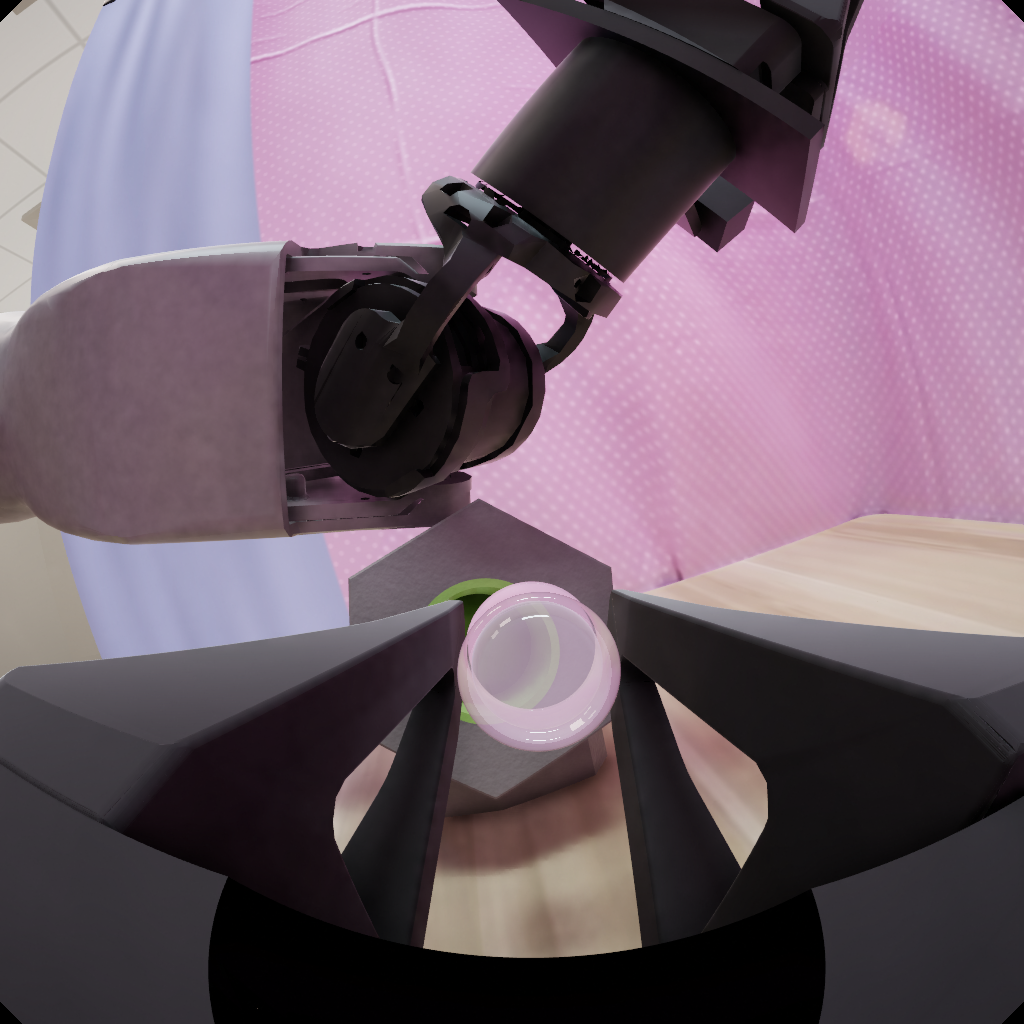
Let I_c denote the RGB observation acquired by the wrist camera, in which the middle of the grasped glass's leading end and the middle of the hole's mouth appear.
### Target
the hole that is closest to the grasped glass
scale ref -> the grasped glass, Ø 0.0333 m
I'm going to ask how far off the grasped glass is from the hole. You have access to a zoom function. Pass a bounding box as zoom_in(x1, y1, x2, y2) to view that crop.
zoom_in(360, 450, 700, 790)
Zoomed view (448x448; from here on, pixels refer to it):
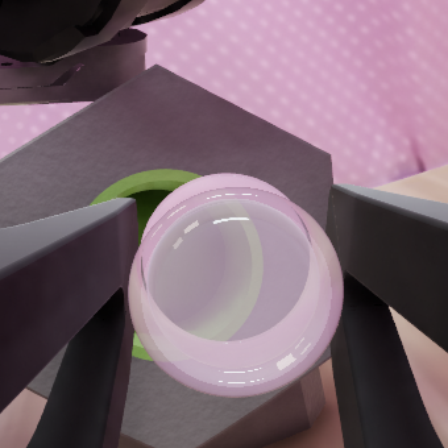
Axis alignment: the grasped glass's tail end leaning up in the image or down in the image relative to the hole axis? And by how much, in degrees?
1 degree down
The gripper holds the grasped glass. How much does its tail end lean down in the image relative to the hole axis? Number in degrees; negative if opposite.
1
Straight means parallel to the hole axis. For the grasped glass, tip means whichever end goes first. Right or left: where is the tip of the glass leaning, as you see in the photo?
right
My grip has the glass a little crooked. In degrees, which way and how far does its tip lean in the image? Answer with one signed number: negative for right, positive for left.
-8°
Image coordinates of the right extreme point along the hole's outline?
x=252, y=265
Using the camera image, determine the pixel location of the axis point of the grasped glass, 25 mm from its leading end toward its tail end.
x=228, y=271
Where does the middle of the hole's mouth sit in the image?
x=166, y=266
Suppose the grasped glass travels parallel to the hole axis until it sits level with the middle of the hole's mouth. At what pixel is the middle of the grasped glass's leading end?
x=223, y=258
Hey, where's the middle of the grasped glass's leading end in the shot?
x=226, y=259
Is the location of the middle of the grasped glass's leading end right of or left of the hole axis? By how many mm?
11 mm right
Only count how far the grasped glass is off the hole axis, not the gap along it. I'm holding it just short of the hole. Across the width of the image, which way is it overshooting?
To the right.
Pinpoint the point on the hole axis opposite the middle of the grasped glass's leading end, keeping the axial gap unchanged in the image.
x=168, y=267
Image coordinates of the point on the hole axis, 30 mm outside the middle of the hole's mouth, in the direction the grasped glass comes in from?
x=180, y=279
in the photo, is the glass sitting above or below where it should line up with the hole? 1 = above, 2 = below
1
